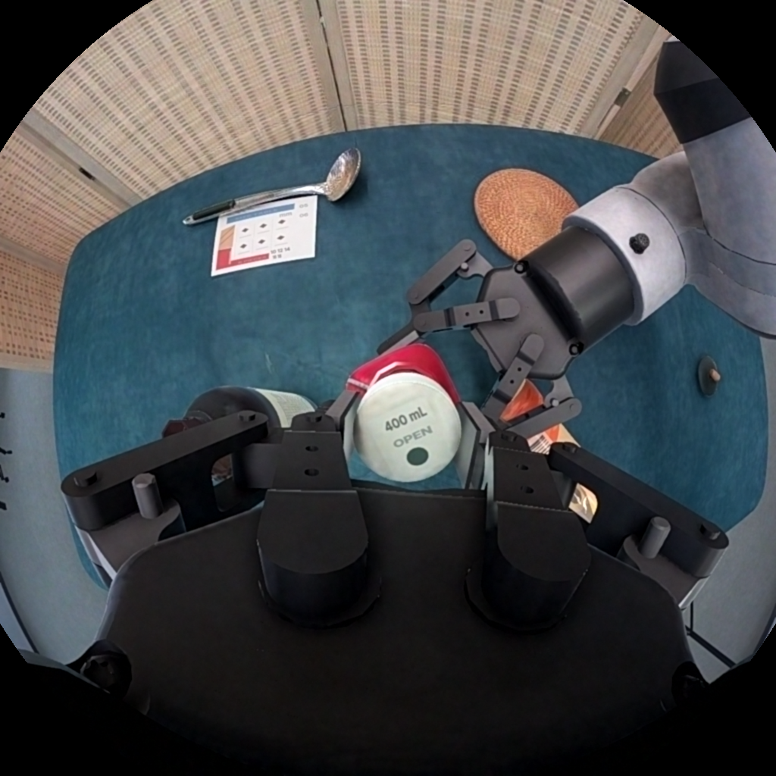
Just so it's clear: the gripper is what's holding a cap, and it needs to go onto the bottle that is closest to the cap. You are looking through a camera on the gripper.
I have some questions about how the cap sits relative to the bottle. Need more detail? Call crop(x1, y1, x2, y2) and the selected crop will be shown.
crop(300, 300, 510, 510)
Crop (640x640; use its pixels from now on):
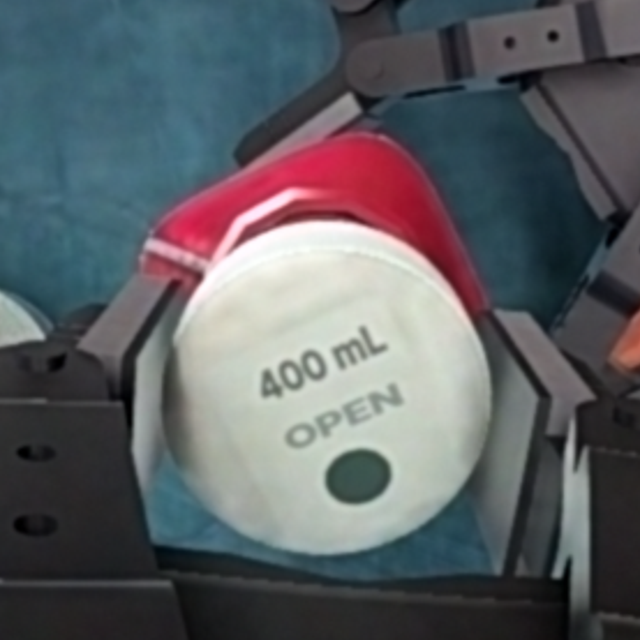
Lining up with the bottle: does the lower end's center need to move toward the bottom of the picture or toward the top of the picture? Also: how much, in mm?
Up, 8 mm
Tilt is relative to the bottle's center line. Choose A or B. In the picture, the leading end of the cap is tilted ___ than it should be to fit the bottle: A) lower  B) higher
B
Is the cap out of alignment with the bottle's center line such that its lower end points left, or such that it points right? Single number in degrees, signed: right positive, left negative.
-0.2
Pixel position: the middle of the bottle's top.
(320, 306)
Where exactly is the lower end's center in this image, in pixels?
(324, 366)
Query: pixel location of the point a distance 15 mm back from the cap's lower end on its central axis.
(325, 406)
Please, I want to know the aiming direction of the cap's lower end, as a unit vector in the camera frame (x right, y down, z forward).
[0.05, -0.22, 0.97]
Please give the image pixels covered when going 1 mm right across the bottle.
6.9
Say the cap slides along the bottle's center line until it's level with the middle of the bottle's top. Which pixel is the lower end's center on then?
(323, 364)
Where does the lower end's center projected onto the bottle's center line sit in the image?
(320, 305)
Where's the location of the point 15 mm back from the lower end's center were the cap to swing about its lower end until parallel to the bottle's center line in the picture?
(325, 372)
